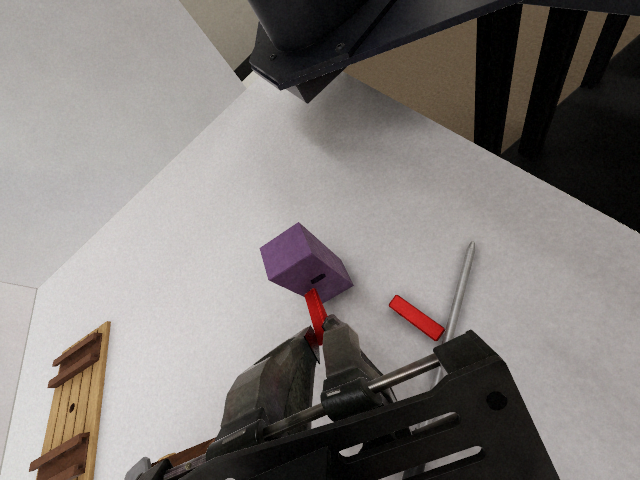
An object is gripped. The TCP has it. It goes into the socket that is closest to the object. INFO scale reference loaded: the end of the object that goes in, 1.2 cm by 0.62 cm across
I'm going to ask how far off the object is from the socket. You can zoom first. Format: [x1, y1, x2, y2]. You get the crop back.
[270, 250, 370, 350]
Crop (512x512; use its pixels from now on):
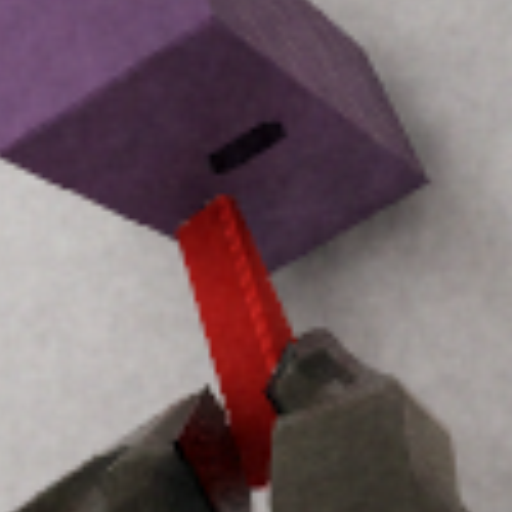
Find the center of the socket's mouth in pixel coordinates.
(245,147)
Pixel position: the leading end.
(203,210)
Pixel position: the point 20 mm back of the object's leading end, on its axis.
(245,328)
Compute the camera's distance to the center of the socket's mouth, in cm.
21.0 cm
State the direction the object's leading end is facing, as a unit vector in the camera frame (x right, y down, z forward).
[-0.33, -0.76, 0.56]
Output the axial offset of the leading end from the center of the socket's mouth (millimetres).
3.1
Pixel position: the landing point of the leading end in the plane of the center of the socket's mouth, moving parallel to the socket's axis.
(196,193)
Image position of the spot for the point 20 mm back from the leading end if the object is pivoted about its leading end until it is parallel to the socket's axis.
(246,327)
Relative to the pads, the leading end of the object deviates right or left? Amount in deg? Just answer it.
1 degree left
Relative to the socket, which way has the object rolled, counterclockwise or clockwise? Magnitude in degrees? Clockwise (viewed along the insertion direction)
Unclear from this view: probably between 7 degrees clockwise and 25 degrees counterclockwise. A closer look or another angle would help.
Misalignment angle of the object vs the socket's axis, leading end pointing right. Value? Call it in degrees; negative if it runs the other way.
+1
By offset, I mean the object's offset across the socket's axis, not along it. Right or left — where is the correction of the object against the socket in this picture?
Right
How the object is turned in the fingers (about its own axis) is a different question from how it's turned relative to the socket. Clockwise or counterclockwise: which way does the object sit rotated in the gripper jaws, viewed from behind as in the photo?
Counterclockwise
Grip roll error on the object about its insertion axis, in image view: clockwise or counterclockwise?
counterclockwise
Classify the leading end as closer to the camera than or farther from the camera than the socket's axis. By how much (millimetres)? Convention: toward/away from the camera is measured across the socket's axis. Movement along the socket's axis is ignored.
8.3 mm farther
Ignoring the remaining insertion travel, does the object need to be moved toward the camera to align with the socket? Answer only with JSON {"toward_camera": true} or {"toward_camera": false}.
{"toward_camera": true}
